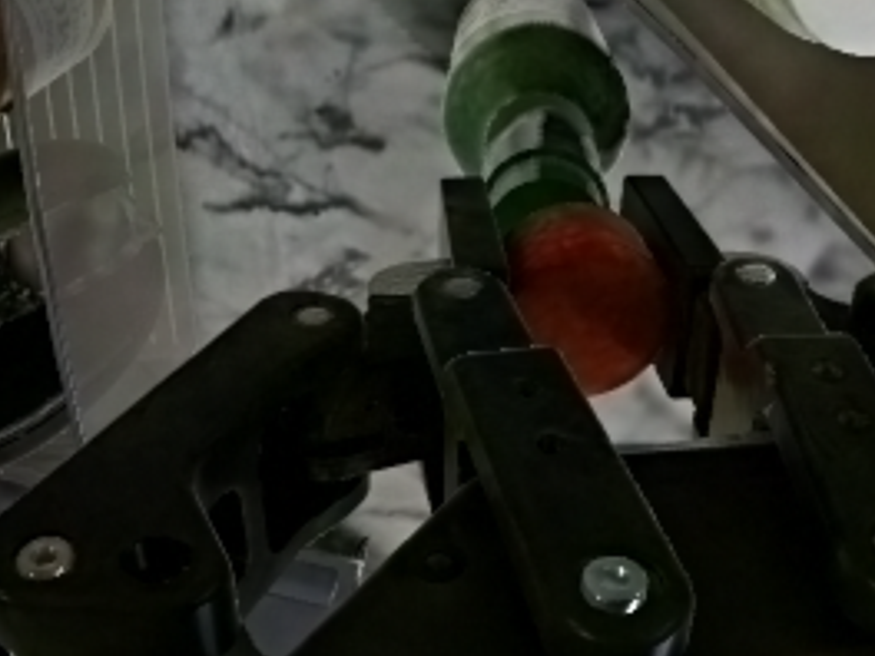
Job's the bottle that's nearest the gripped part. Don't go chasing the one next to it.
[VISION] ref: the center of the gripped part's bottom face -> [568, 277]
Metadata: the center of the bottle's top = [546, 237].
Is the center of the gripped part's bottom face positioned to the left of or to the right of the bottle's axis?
right
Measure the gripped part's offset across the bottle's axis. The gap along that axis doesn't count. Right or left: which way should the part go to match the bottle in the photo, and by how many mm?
Left, 2.9 mm
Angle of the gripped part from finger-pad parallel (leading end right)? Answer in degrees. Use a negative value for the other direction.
0
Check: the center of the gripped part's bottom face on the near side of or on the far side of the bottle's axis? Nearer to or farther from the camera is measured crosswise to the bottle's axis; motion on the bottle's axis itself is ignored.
near side
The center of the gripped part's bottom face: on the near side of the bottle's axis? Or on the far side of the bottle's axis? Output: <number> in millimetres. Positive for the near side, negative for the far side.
4.4
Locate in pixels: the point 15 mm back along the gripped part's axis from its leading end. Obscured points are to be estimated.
[588, 325]
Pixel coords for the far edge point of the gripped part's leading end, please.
[574, 348]
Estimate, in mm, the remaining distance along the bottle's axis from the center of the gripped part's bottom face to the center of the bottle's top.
27.5 mm
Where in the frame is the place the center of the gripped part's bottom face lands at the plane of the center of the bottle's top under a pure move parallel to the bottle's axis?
[560, 213]
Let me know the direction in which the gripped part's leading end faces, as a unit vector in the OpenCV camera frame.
[-0.05, -0.39, 0.92]
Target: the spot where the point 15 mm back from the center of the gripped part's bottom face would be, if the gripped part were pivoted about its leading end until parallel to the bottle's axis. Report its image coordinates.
[573, 322]
